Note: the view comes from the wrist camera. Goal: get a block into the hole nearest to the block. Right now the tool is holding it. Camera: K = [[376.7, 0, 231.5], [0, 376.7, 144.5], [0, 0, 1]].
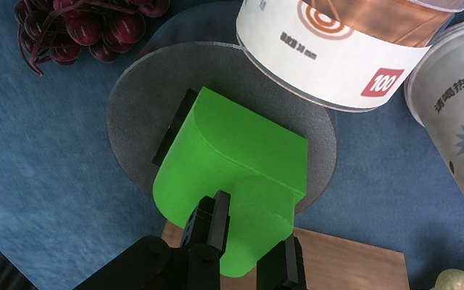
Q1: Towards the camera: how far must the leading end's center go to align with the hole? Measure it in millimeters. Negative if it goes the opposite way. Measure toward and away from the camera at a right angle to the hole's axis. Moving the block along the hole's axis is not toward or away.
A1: -6.7
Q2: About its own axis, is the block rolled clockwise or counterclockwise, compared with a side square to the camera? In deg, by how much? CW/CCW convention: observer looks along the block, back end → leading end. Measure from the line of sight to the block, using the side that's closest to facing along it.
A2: Clockwise, 16°
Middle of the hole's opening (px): (217, 152)
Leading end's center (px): (230, 150)
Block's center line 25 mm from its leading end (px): (222, 183)
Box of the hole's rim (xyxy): [151, 87, 293, 204]
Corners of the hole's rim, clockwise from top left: (188, 87), (293, 141), (241, 204), (151, 162)
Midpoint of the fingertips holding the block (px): (245, 227)
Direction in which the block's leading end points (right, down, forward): [0.17, -0.65, 0.74]
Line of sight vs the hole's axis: 42°
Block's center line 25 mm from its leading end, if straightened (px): (222, 182)
